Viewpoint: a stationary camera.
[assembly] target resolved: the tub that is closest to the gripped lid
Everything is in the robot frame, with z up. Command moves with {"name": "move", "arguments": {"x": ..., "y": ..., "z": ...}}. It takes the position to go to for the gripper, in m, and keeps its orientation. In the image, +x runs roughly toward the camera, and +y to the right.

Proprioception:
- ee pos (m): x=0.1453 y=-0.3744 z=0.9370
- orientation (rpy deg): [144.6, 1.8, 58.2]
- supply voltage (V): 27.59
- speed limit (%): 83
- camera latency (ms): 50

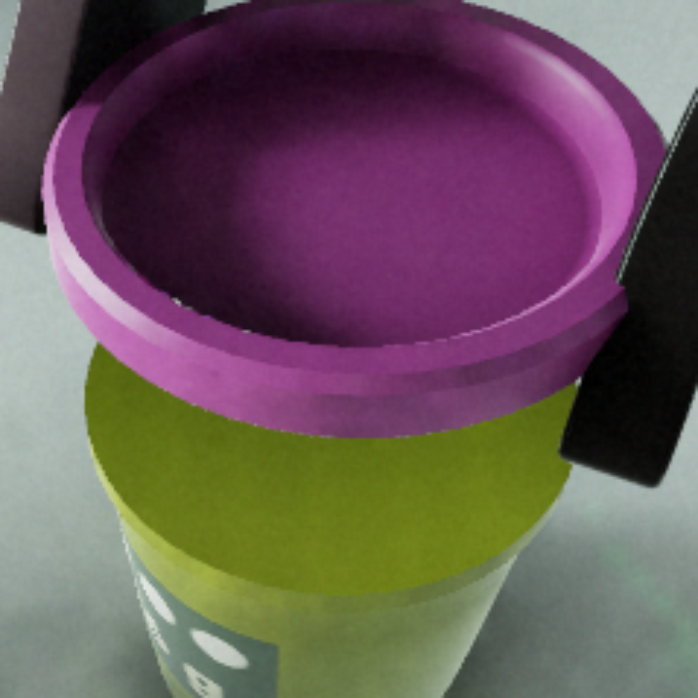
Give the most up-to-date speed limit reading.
83%
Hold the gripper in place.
{"name": "move", "arguments": {"x": 0.1453, "y": -0.3744, "z": 0.9370}}
